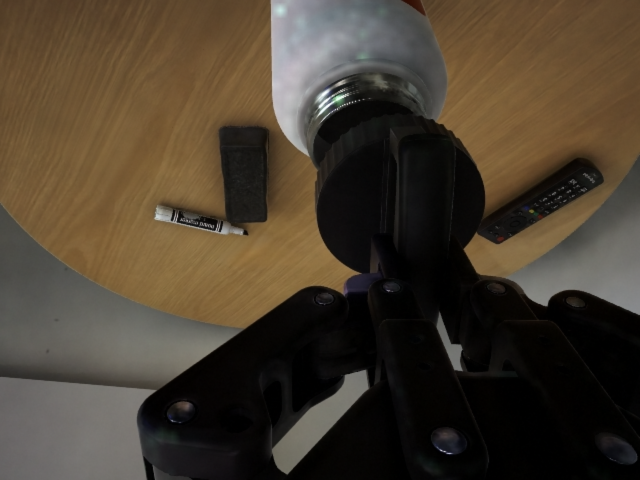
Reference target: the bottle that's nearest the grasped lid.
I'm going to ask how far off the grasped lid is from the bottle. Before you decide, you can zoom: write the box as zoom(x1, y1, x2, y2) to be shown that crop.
zoom(230, 0, 590, 360)
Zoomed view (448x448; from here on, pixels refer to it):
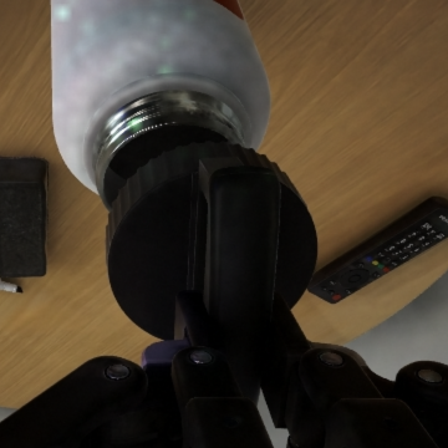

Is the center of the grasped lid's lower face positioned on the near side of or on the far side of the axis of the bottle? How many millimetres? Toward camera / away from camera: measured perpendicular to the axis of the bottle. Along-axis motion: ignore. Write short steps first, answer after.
Leading end at x=202, y=234, bottle at x=172, y=183
Gap along the axis ≈ 29.0 mm
Pushed straight on, it lands at x=190, y=178
Its miss has a component of 0.7 px to the near side
Scale that way ≈ 1.92 px/mm
Offset = 0.7 / 1.92 = 0.4 mm
=> near side, 0.4 mm

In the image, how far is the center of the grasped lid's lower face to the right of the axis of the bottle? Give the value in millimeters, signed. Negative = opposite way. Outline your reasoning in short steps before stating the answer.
Leading end at x=202, y=234, bottle at x=172, y=183
Gap along the axis ≈ 29.0 mm
Pushed straight on, it lands at x=190, y=178
Its miss has a component of 18.2 px right
Scale that way ≈ 2.65 px/mm
Offset = 18.2 / 2.65 = 6.9 mm
=> +6.9

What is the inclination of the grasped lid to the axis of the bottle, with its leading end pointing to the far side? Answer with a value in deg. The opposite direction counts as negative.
+19

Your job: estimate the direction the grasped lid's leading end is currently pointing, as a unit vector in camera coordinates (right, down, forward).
[-0.02, -0.57, 0.82]

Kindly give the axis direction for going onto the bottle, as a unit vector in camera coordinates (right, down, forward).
[-0.07, -0.80, 0.59]

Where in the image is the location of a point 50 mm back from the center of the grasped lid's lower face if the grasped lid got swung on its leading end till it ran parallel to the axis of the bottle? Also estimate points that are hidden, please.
x=228, y=357
